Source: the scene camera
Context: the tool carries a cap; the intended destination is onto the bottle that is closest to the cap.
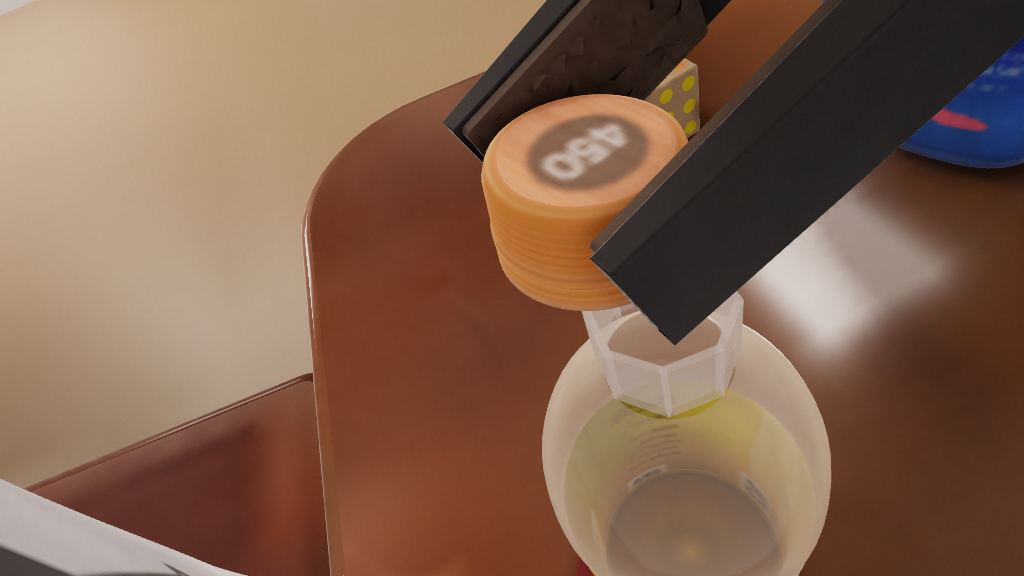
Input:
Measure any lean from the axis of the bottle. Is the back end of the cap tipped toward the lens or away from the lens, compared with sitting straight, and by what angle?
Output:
Away from the lens, 2°

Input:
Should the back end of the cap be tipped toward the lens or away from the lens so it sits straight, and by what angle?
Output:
Toward the lens, 2°

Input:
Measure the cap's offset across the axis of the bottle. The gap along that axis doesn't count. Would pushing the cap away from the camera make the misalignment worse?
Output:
Yes

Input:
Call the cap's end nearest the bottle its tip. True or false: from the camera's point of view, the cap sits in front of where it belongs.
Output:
False

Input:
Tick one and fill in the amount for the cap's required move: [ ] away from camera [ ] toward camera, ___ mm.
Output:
Toward camera, 8.5 mm

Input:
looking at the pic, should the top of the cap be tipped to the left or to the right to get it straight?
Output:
left

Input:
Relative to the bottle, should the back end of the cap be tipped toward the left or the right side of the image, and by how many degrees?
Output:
Toward the left side, 5 degrees

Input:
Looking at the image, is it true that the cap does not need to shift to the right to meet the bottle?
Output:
No

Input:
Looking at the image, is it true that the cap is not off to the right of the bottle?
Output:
Yes

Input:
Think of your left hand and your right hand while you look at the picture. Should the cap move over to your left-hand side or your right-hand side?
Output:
It should move over to the right-hand side.
